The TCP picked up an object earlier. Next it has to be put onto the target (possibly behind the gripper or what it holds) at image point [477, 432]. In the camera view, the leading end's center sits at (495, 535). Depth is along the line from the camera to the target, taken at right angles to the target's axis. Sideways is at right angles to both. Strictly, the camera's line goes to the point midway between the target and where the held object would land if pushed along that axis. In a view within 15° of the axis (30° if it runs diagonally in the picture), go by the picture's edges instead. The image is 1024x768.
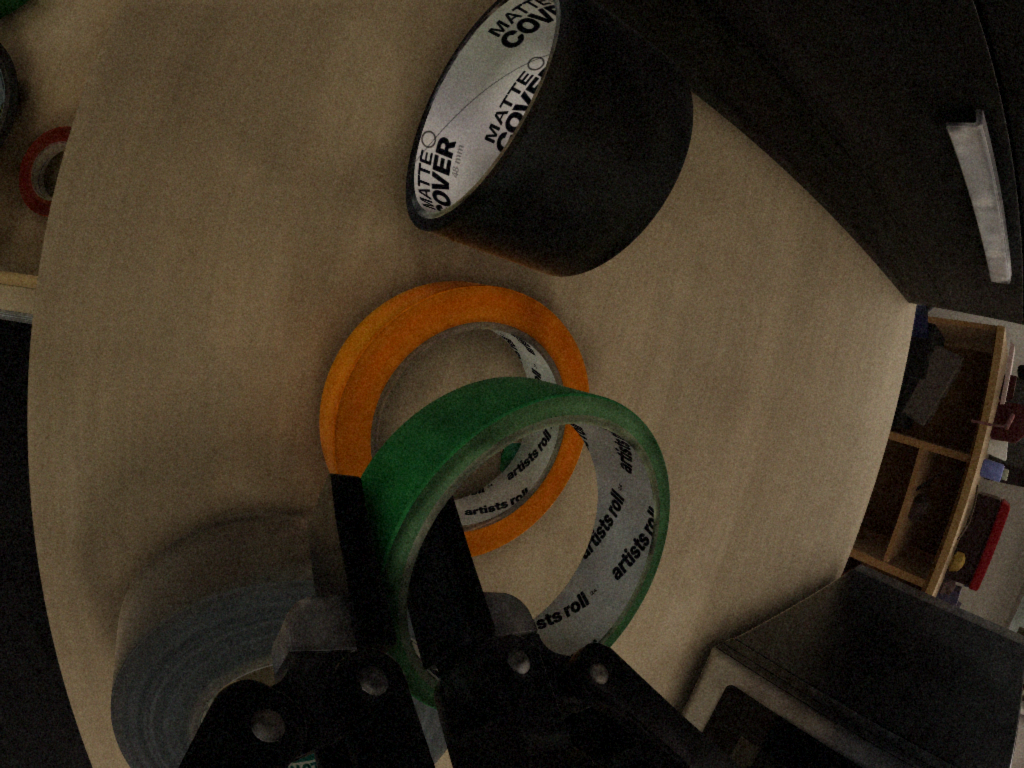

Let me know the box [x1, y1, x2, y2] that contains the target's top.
[331, 284, 590, 561]
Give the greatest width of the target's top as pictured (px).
286
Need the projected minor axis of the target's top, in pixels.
243
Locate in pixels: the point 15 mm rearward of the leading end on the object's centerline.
(526, 557)
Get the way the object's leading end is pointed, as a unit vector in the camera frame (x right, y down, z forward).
[-0.56, -0.17, 0.81]
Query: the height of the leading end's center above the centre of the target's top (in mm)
48
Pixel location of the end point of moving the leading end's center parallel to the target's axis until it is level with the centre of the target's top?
(427, 474)
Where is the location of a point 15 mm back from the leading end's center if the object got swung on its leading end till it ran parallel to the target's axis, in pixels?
(524, 560)
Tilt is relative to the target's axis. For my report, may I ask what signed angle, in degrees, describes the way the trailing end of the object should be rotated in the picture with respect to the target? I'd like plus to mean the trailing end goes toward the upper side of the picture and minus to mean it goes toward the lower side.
-3°
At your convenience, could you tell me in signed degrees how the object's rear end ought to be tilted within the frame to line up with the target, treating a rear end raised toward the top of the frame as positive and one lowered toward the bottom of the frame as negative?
-3°
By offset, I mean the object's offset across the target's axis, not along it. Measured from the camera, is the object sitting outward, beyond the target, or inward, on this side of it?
Inward
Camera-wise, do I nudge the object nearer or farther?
farther
